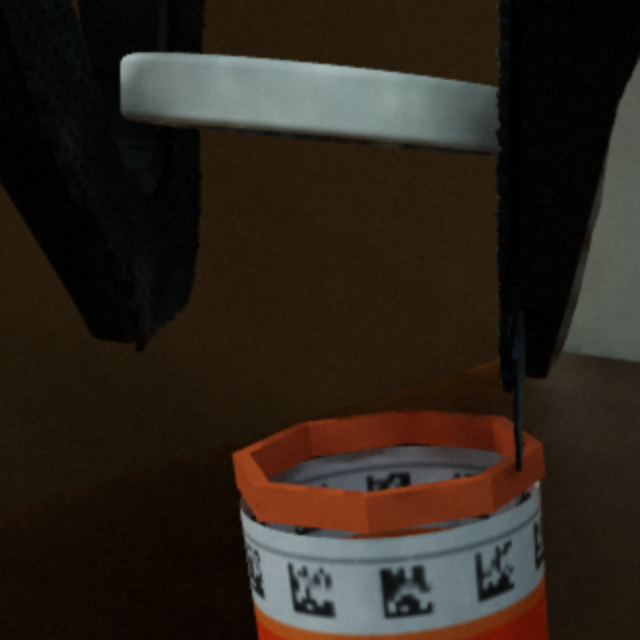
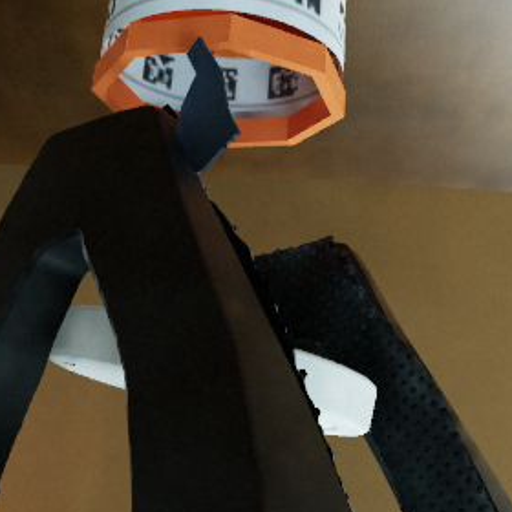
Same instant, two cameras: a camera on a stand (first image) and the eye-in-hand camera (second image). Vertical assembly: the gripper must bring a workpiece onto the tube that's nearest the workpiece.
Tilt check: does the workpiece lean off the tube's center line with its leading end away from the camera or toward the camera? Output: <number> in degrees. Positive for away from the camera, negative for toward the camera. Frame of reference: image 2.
0
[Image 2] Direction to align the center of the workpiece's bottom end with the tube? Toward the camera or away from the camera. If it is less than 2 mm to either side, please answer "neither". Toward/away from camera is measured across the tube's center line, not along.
neither
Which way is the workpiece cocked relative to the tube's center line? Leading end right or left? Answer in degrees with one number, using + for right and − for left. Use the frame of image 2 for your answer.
9
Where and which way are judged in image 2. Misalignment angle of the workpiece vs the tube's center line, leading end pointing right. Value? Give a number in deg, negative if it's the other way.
9
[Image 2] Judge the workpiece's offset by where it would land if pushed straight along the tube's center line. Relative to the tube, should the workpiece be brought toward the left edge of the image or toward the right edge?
It should be brought toward the left edge.
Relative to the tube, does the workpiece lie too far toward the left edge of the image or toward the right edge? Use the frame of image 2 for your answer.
It lies too far toward the right edge.
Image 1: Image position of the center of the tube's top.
(388, 448)
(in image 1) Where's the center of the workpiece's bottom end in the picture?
(337, 140)
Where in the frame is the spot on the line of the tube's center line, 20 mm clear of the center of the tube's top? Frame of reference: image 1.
(367, 232)
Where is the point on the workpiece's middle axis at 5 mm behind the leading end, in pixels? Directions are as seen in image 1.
(338, 78)
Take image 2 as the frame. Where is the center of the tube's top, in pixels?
(218, 102)
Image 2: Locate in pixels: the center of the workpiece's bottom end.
(215, 353)
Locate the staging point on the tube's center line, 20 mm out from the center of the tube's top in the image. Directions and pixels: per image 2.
(201, 275)
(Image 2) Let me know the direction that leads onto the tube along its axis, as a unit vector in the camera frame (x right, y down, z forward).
[0.08, -0.97, 0.24]
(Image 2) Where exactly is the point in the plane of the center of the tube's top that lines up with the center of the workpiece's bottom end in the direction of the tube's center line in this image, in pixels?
(237, 104)
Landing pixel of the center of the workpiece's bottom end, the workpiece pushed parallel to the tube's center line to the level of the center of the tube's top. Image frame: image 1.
(369, 454)
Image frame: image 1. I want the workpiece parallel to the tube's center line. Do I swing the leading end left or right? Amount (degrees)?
right, 7°
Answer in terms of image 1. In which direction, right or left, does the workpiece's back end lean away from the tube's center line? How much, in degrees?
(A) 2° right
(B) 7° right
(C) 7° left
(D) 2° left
B
